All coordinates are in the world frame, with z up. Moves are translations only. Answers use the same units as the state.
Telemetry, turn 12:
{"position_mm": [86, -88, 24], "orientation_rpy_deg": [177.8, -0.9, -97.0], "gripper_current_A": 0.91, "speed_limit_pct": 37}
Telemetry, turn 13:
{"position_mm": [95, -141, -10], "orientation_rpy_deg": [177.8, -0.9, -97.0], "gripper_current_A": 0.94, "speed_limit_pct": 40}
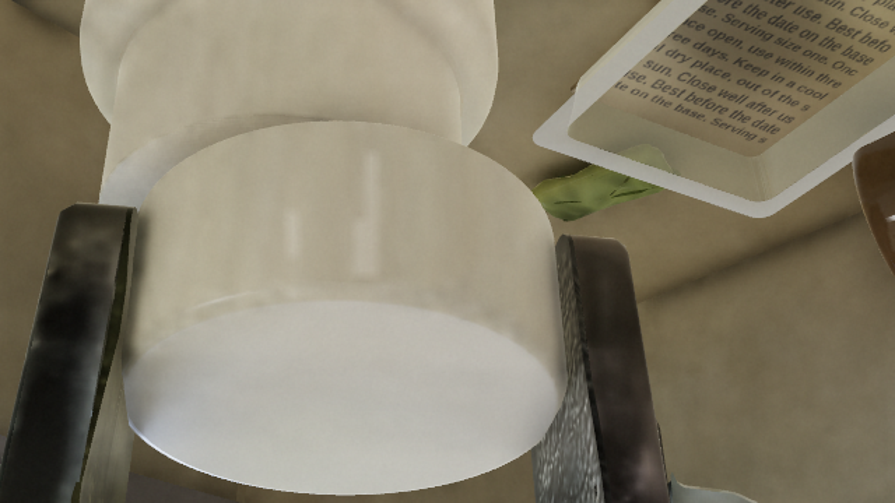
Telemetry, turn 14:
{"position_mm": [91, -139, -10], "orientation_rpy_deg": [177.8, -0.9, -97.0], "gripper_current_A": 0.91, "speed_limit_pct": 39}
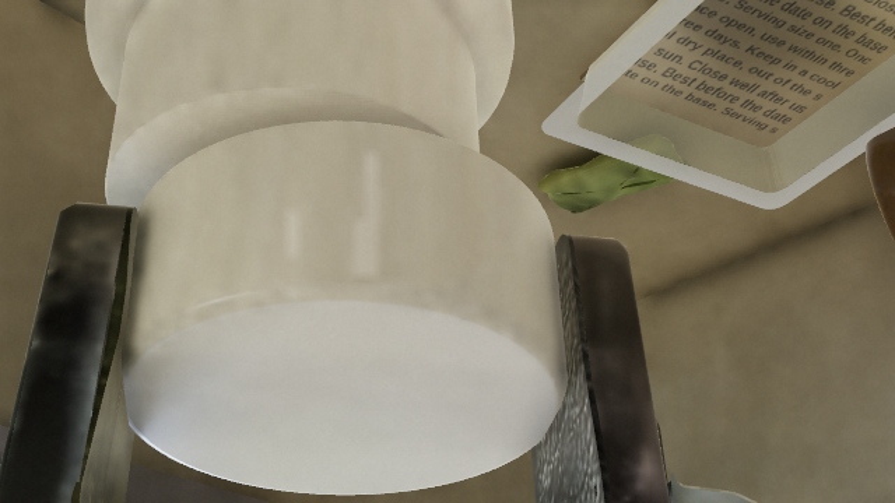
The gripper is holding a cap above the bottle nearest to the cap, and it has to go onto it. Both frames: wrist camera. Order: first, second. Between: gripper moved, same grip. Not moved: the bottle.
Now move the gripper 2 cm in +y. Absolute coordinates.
[91, -119, -10]
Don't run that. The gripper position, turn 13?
[95, -141, -10]
